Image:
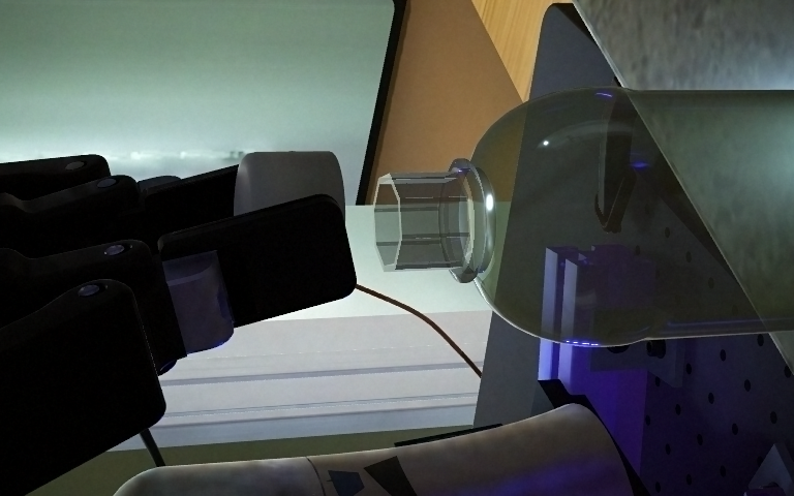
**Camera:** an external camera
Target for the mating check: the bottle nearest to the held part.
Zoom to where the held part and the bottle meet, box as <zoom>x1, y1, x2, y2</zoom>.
<zoom>260, 110, 470, 320</zoom>
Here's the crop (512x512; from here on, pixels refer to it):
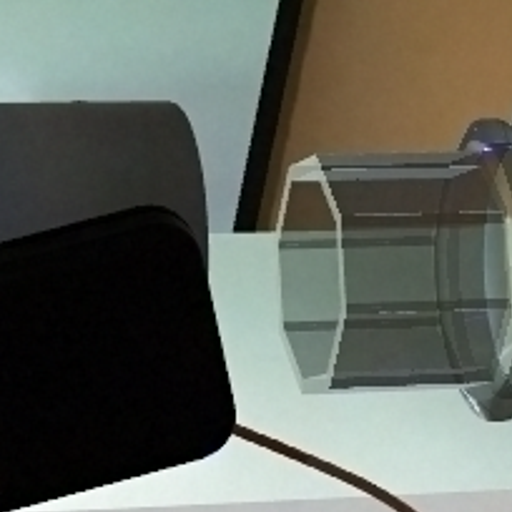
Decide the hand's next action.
Shift the held part 2.0 mm down in the image. Then slide it straight on.
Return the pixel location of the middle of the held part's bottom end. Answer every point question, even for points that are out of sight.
(171, 257)
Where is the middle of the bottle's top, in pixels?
(308, 275)
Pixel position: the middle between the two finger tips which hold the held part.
(172, 267)
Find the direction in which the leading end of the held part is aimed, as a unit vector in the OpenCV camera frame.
[0.96, -0.01, 0.28]
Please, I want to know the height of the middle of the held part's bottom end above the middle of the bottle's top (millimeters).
12.9 mm
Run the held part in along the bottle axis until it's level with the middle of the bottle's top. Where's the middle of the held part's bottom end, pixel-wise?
(308, 253)
